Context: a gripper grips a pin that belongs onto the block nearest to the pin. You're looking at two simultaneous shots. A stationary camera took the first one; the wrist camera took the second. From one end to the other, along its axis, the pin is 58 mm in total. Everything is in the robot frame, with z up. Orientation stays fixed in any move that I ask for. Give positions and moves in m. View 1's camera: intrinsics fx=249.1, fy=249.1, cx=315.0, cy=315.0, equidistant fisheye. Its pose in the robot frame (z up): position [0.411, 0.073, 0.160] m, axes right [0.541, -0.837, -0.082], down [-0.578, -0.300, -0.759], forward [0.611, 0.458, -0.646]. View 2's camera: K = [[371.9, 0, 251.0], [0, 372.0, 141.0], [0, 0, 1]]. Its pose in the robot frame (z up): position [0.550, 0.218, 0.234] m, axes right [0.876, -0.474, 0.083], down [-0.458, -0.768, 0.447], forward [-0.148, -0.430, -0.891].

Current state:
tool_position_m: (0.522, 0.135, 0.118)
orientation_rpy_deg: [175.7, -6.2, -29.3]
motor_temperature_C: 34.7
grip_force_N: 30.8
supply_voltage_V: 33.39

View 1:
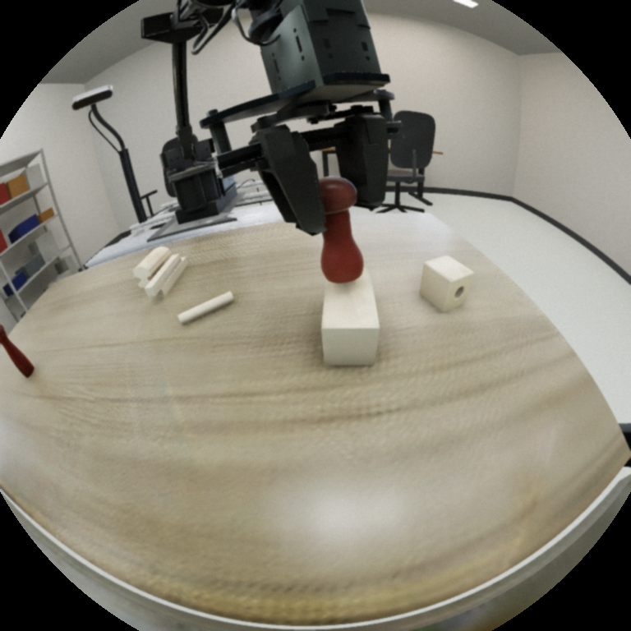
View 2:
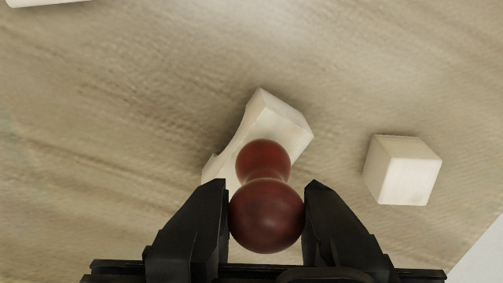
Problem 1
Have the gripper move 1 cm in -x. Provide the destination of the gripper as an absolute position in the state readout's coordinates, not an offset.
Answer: (0.512, 0.135, 0.118)
